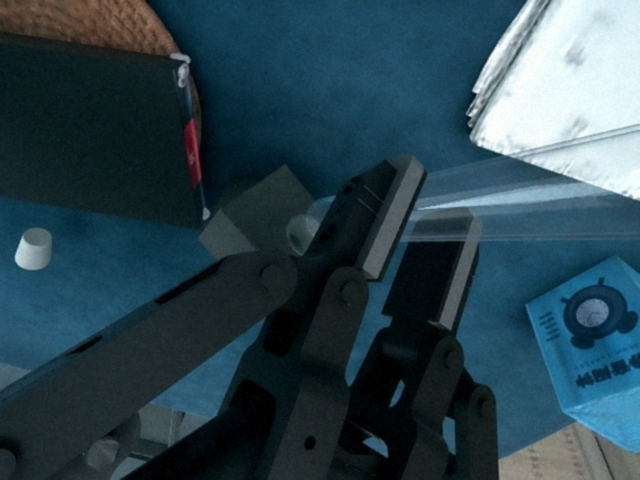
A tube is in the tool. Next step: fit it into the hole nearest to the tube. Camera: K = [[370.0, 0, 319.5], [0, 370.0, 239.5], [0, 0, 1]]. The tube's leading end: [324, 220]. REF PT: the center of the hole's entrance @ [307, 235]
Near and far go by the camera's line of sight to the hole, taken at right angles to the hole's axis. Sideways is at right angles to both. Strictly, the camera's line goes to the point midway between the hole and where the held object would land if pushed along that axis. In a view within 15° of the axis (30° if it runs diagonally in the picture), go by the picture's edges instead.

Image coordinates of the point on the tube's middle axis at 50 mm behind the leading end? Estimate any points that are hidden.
[396, 211]
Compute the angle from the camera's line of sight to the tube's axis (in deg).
28°
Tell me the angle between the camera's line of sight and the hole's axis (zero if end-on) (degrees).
36°
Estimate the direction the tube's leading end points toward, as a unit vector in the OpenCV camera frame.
[-0.46, 0.01, 0.89]
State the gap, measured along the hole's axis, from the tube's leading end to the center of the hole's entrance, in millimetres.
21.4 mm
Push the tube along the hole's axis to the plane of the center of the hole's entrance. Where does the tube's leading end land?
[302, 236]
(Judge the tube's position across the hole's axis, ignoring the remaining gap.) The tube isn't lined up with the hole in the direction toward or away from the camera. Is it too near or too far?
Too near
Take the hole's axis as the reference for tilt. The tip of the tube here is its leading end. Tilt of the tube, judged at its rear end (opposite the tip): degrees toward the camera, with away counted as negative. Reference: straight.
14°
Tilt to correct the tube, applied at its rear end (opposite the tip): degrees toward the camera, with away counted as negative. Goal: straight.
-14°
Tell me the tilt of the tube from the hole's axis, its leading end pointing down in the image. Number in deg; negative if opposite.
-13
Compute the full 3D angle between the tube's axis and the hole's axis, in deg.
19°
